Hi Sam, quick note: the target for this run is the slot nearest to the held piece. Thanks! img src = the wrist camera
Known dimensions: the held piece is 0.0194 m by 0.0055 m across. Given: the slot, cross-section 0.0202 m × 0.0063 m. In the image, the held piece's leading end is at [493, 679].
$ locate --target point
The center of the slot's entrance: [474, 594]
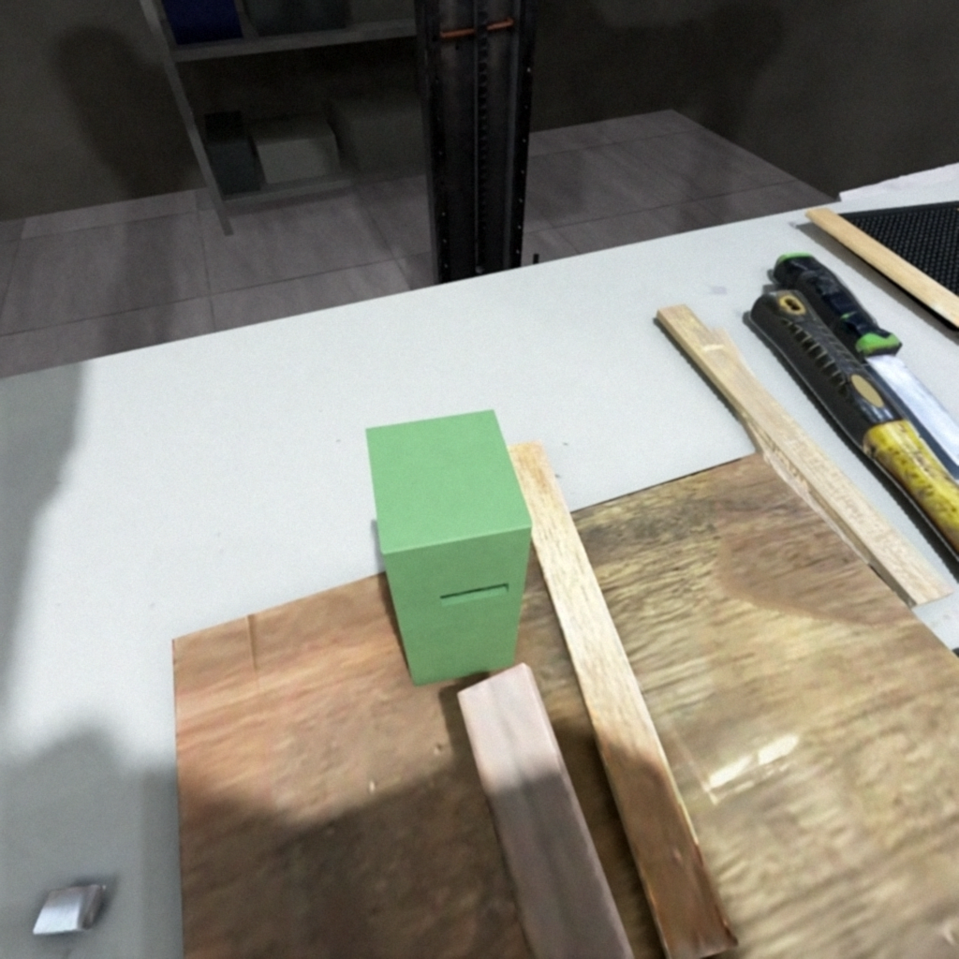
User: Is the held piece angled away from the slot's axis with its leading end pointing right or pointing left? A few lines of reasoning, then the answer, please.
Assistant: Leading end at [493, 679]
50 mm back along its center line: [567, 915]
If it were straight, that would be at [550, 920]
The difference has a component of 17.5 px right
At about 4.92 px/mm, that's 17.5 / 4.92 = 3.6 mm
Its tail end leans asin(3.6 / 50) = 4° that way, so its leading end points left
Final answer: Left
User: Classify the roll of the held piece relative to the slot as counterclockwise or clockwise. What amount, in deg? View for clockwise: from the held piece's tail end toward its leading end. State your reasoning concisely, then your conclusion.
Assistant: Across its leading end, its midline runs from [460, 694] to [526, 664]
Matched to the slot, that would run from [456, 690] to [528, 668]
So it's rolled about 25° counterclockwise
Final answer: 25° counterclockwise
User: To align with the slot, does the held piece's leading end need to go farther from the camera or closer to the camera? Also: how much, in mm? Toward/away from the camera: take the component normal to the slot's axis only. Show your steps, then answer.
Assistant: Leading end at [493, 679], slot at [474, 594]
Gap along the axis ≈ 26.1 mm
Pushed straight in, it lands at [472, 590]
Its miss has a component of 4.9 px closer to the camera
Scale that way ≈ 1.61 px/mm
Offset = 4.9 / 1.61 = 3.0 mm
Final answer: 3.0 mm farther
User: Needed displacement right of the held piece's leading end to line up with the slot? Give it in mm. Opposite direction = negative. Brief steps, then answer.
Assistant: Leading end at [493, 679], slot at [474, 594]
Gap along the axis ≈ 26.1 mm
Pushed straight in, it lands at [472, 590]
Its miss has a component of 1.7 px left
Scale that way ≈ 3.47 px/mm
Offset = 1.7 / 3.47 = 0.5 mm
Final answer: +0.5
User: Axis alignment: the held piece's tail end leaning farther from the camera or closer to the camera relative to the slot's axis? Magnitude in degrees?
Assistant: 2° farther
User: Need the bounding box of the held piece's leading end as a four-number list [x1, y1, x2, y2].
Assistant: [456, 661, 530, 696]
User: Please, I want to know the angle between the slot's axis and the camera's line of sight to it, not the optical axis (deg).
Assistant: 63
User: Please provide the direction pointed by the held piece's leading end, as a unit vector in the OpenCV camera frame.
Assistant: [-0.29, -0.76, 0.59]
